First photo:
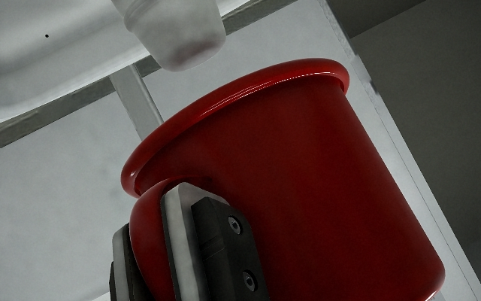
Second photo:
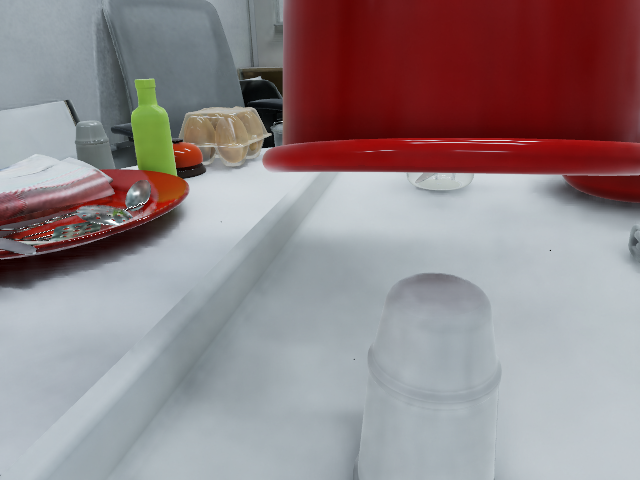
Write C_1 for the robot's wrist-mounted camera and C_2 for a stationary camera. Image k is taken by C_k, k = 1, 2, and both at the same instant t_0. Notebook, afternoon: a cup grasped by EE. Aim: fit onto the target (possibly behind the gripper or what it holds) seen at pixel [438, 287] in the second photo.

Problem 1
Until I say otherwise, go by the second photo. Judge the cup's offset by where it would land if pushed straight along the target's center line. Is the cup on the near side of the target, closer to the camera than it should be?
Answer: No
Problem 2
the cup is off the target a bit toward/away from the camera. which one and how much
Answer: away, 3.4 mm
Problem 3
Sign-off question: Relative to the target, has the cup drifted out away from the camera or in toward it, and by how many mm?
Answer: Out away from the camera, 3.4 mm
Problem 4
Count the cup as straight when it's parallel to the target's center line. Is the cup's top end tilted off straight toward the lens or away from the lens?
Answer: Away from the lens, 13 degrees.
